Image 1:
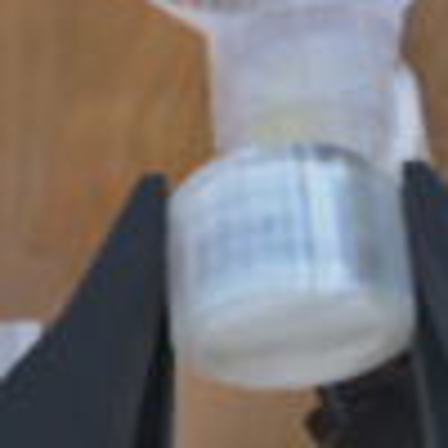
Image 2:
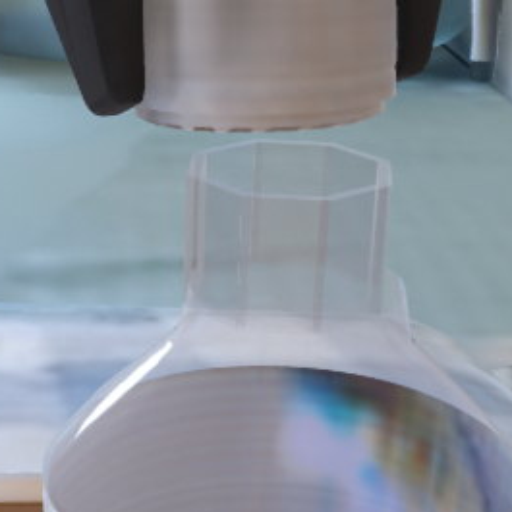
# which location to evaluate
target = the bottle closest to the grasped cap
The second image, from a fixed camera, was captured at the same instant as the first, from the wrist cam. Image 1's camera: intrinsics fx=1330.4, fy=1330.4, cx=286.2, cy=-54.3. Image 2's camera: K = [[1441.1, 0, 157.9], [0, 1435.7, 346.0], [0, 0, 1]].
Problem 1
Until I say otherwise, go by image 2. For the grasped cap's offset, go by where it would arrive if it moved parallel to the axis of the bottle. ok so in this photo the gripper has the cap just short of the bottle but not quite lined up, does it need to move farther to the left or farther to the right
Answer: farther to the right
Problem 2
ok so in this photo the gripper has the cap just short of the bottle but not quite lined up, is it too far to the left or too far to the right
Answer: too far to the left
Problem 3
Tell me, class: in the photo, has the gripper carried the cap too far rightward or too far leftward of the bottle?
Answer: It has carried it too far leftward.
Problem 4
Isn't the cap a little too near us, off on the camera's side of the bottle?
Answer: Yes
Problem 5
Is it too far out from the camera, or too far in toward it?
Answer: Too far in toward the camera, 2.1 mm.
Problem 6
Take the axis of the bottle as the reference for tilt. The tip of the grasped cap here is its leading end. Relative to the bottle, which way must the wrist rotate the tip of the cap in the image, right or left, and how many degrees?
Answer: Left, 3 degrees
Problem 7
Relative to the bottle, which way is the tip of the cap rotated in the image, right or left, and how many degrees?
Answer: Right, 3 degrees
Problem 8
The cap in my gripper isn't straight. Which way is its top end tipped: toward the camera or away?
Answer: Away from the camera.
